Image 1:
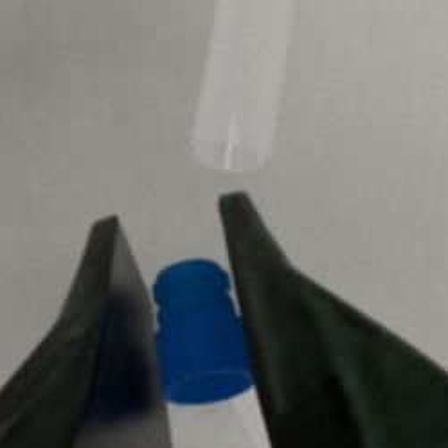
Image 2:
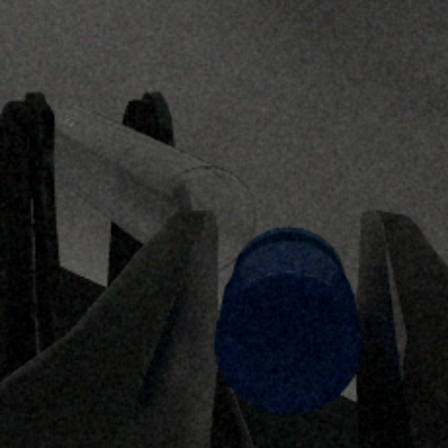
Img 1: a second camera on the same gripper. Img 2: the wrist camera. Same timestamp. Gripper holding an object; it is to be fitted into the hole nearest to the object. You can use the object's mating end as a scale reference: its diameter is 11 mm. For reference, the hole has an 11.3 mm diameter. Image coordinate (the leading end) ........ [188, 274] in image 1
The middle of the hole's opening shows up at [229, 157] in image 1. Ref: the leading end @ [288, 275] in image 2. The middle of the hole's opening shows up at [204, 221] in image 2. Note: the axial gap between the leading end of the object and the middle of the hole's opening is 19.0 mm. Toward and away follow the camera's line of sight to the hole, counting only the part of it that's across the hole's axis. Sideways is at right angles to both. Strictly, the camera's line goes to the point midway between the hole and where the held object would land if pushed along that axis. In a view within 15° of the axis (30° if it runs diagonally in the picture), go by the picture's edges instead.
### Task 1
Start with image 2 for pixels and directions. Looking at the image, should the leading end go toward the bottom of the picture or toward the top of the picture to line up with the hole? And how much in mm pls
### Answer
Up, 0.5 mm
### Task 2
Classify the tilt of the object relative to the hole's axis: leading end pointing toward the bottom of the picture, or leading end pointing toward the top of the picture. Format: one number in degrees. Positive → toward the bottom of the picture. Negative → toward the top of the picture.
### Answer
-18
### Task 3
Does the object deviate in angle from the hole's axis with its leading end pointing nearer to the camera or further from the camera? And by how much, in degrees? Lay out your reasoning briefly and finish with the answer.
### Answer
Leading end at [288, 275]
10 mm back along its center line: [288, 315]
If it were straight, that would be at [328, 298]
The difference has a component of 23.0 px nearer to the camera
At about 9.92 px/mm, that's 23.0 / 9.92 = 2.3 mm
Its rear end leans asin(2.3 / 10) = 13° that way, so its leading end points further from the camera
Final answer: Further, 13 degrees
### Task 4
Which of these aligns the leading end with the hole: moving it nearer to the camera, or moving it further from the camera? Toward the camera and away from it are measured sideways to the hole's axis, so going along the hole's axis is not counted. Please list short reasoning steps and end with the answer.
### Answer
Image 2: leading end at [288, 275], hole at [204, 221]
Image 1: leading end at [188, 274], hole at [229, 157]
Let g be the gap along the axis, d the offset away from image 2's camera, and s the offset downward in image 2
s ≈ 0.5 mm
In image 2 it looks 9.8 mm out along the axis: 0.36 g + 0.93 d = 9.8
In image 1 it looks 17.2 mm out along the axis: 0.94 g - 0.12 d - 0.33 s = 17.2
Solving: g = 18.9 mm, d = 3.2 mm
Final answer: Nearer
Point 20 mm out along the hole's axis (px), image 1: [207, 287]
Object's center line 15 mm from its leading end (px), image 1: [207, 375]
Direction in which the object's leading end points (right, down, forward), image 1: [-0.16, -0.84, 0.51]
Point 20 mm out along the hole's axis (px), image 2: [268, 258]
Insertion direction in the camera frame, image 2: [-0.34, -0.02, 0.94]
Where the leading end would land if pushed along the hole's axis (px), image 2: [226, 238]
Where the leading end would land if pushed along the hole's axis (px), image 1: [210, 150]
